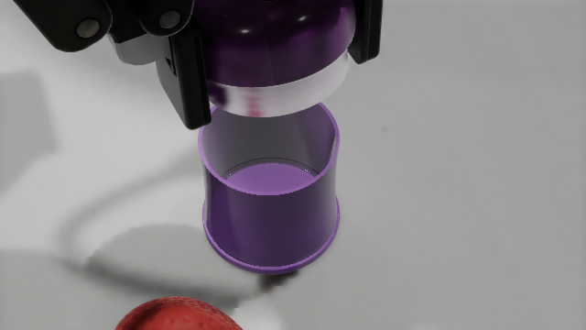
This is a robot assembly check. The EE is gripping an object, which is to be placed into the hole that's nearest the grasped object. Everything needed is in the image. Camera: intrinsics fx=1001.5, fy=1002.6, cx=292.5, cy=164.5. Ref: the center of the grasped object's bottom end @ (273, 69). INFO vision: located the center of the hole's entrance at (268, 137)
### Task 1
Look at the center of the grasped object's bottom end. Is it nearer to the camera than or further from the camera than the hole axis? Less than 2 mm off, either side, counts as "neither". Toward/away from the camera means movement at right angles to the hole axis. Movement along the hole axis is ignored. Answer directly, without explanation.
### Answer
nearer
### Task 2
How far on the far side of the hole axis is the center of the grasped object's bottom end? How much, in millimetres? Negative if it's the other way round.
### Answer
-11
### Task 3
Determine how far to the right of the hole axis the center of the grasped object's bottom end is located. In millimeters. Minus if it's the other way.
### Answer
2
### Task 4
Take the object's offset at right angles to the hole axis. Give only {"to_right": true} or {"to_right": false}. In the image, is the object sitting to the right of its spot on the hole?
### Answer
{"to_right": true}
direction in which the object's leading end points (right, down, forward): [0.12, 0.74, 0.67]
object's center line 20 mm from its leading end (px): (262, 5)
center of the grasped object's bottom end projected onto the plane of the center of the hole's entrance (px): (275, 166)
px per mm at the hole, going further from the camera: 2.5
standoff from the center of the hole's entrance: 43 mm
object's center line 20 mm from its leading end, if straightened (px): (272, 14)
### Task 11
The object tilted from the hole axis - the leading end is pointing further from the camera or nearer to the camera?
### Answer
nearer
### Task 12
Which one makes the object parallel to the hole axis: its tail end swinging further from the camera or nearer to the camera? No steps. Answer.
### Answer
nearer
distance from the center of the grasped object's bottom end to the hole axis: 11 mm
